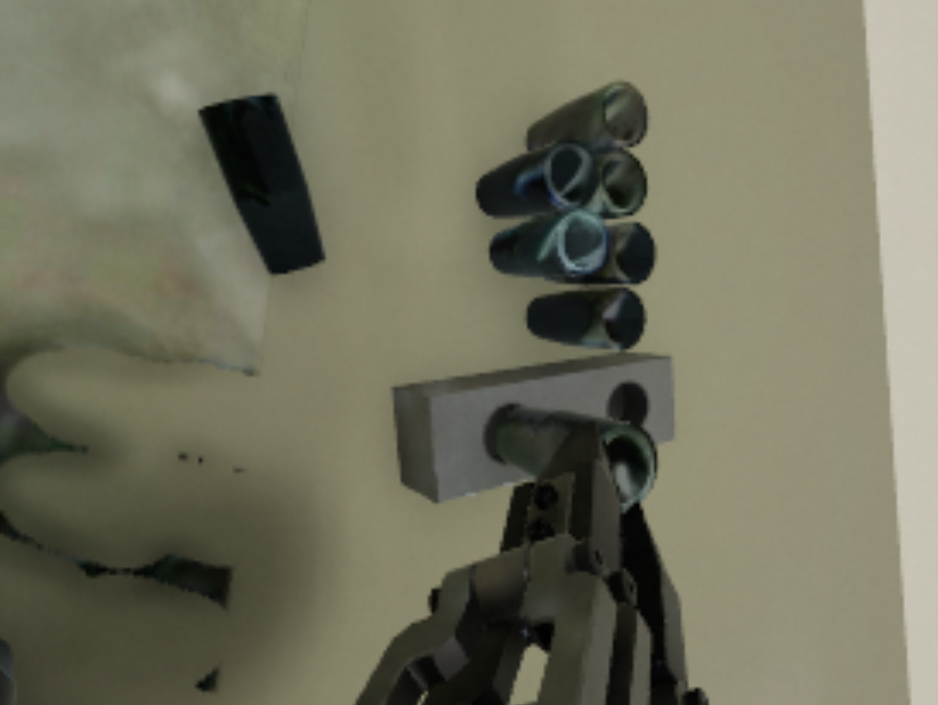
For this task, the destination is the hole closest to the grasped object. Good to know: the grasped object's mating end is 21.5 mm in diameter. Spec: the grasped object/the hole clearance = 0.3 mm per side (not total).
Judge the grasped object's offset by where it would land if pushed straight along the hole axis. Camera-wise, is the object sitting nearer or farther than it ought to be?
nearer
